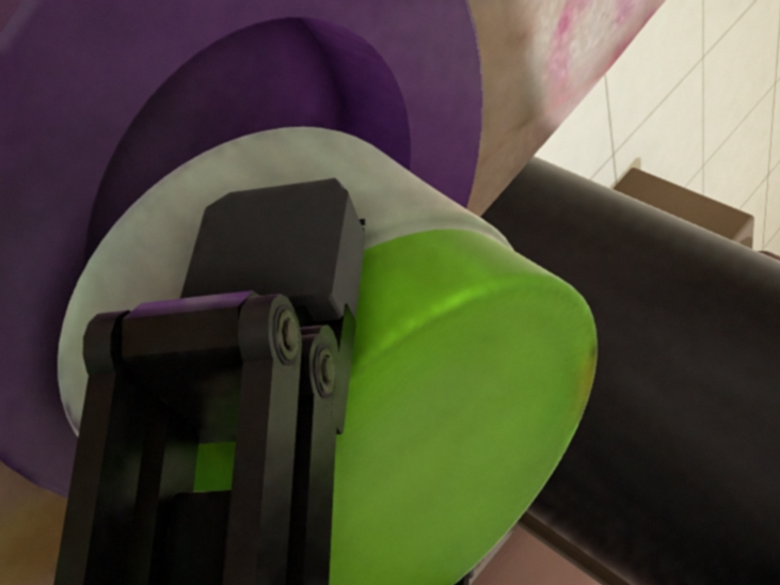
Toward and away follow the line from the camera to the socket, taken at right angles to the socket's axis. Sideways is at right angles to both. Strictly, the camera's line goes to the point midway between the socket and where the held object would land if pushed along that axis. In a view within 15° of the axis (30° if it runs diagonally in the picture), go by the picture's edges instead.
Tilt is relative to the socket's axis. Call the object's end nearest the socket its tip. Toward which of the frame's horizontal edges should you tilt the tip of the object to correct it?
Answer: Toward the bottom edge

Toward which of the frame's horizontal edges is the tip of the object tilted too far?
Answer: Toward the top edge

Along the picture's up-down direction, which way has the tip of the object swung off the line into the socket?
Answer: Upward

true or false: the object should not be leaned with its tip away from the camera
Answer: true

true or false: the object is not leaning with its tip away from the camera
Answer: false

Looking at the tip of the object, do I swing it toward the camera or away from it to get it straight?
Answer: Toward

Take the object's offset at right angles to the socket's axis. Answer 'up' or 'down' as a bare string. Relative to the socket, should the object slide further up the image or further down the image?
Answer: up
